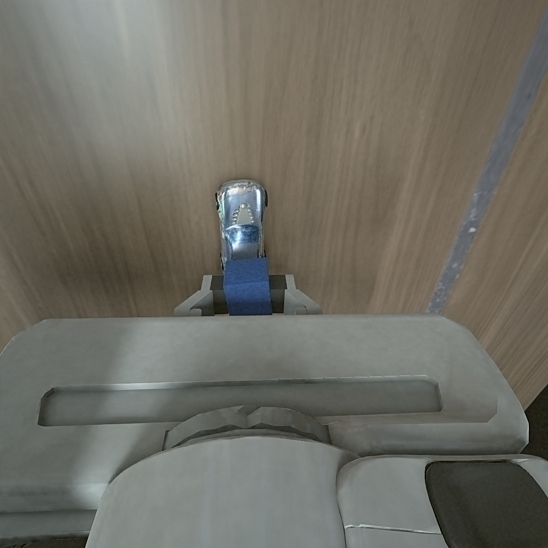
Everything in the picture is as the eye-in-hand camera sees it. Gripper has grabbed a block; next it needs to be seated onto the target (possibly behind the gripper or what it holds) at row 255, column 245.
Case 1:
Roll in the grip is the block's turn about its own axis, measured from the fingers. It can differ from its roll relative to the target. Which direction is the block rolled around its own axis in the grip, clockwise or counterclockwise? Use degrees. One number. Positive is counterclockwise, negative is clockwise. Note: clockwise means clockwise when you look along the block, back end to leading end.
7
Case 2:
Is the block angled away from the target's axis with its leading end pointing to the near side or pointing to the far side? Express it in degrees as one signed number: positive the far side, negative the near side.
3
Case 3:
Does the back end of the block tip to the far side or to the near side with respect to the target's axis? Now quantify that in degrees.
3° to the near side
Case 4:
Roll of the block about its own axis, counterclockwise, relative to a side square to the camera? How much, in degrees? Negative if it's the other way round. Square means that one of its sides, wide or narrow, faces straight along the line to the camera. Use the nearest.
7
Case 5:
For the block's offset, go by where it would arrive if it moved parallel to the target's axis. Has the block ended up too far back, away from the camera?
No
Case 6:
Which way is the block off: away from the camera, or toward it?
toward
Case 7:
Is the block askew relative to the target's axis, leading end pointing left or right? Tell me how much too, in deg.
9° right
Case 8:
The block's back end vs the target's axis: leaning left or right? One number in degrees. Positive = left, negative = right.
9
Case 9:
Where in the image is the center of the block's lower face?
[248, 275]
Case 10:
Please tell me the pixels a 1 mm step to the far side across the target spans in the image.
1.2
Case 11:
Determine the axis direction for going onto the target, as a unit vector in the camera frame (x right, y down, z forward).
[-0.22, -0.59, 0.78]
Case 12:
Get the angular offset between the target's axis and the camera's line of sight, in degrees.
35
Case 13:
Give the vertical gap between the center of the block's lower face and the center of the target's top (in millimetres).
25.9
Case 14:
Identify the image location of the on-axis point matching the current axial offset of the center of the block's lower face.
[251, 277]
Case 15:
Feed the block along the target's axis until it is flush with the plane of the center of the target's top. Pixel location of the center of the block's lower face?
[242, 252]
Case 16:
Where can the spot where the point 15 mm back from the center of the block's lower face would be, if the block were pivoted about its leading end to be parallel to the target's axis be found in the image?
[252, 290]
